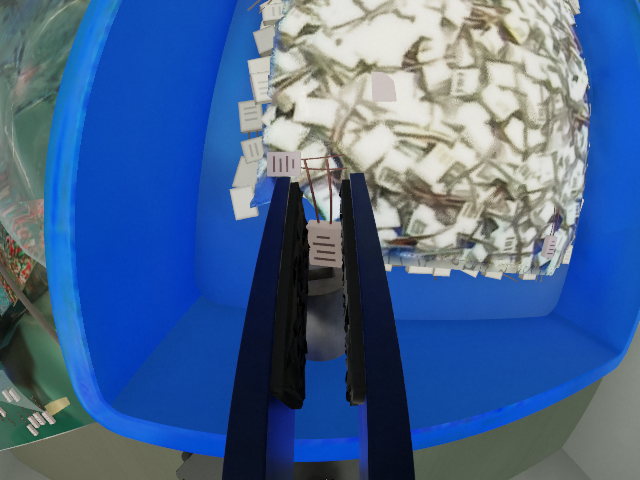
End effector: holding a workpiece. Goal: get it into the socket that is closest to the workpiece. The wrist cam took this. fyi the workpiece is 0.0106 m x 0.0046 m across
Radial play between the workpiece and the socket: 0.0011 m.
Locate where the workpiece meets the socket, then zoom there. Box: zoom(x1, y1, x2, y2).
zoom(250, 120, 440, 310)
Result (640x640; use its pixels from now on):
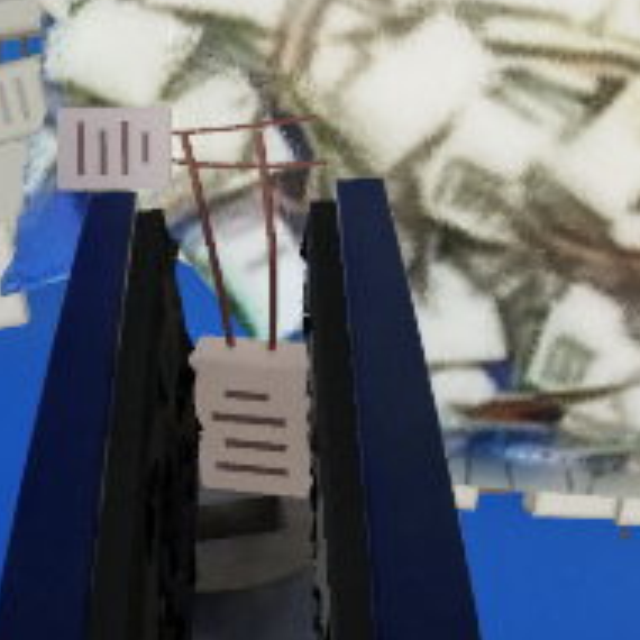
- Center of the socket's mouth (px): [218, 520]
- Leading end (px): [259, 480]
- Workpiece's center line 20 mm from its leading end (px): [246, 294]
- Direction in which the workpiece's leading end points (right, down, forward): [0.07, 0.82, 0.56]
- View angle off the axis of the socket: 59°
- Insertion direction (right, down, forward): [0.08, 0.91, 0.41]
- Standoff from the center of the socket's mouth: 3.1 mm
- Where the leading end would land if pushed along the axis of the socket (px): [261, 507]

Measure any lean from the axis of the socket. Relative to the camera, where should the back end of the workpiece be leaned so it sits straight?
Away from the camera

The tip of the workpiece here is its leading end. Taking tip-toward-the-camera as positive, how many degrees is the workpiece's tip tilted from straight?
-10 degrees

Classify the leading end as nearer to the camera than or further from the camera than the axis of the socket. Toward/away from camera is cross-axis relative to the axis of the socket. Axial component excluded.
Further

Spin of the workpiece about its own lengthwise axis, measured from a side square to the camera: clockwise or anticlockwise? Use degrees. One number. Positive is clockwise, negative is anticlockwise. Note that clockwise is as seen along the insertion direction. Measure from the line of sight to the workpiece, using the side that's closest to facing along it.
16

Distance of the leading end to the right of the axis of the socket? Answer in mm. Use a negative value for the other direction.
4.2

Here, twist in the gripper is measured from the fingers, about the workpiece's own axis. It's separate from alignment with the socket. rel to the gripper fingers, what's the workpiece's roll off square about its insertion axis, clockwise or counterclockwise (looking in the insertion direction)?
clockwise

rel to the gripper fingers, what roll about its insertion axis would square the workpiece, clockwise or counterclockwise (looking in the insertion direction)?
counterclockwise

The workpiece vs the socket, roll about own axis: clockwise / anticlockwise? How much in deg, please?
Clockwise, 23°

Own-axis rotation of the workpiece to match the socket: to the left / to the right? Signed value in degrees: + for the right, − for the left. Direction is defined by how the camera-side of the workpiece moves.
23
